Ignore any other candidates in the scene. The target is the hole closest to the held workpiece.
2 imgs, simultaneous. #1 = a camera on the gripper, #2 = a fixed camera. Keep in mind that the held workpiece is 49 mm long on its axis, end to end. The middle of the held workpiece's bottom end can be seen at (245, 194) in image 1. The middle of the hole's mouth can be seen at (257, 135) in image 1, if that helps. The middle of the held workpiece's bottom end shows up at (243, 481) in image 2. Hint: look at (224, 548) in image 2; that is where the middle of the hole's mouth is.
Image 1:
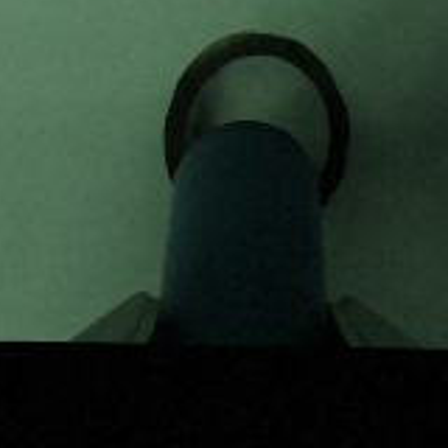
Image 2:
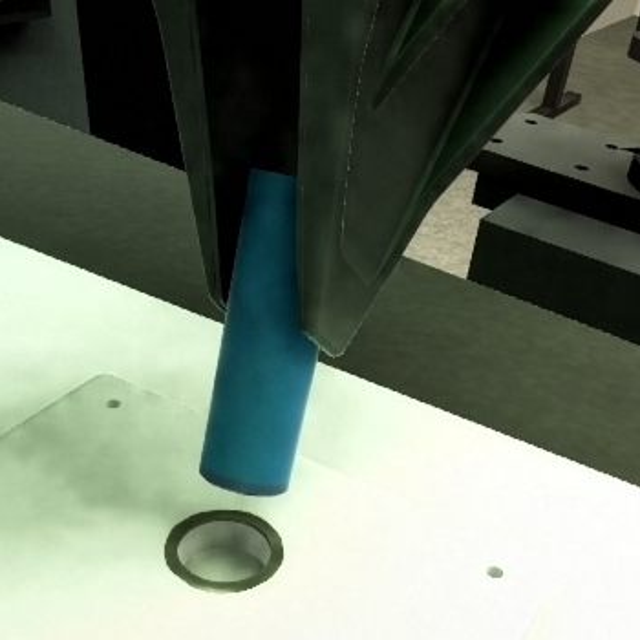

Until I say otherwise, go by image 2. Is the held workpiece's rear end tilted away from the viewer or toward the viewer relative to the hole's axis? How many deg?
away, 22 deg
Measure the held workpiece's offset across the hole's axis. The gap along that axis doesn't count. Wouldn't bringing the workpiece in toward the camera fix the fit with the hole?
Yes
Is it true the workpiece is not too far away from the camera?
No
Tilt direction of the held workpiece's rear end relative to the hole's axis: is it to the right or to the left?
right
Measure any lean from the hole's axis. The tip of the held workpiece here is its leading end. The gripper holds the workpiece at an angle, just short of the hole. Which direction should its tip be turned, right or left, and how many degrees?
Right, 9 degrees
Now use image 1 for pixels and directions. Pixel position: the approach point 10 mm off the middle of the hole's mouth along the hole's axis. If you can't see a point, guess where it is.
(249, 137)
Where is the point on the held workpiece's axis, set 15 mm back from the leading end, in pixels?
(243, 270)
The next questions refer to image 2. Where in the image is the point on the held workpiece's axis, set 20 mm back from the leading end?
(265, 368)
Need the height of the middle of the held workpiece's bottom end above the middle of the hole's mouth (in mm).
12 mm
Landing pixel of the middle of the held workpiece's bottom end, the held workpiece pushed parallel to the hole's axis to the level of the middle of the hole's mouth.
(242, 532)
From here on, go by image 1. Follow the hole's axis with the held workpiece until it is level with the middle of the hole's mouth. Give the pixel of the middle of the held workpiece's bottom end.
(255, 188)
